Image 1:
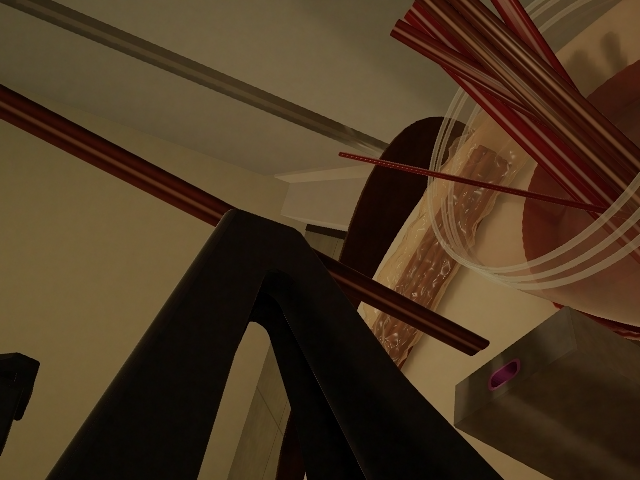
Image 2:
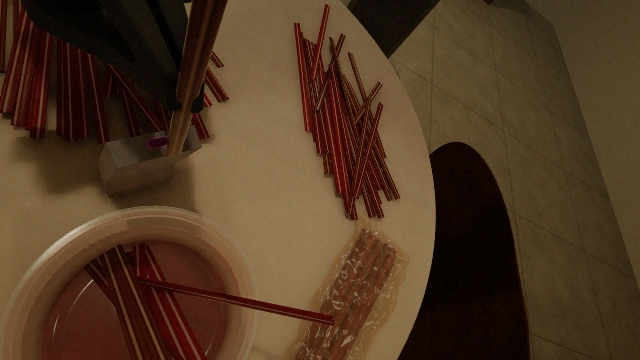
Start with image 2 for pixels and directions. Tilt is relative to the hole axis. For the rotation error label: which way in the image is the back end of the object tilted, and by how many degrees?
Left, 9.4°
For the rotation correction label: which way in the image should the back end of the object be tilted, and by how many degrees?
Right, 9.4°
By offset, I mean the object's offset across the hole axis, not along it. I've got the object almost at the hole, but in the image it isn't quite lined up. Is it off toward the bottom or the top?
bottom
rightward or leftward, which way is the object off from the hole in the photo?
rightward
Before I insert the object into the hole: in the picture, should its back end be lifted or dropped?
Dropped
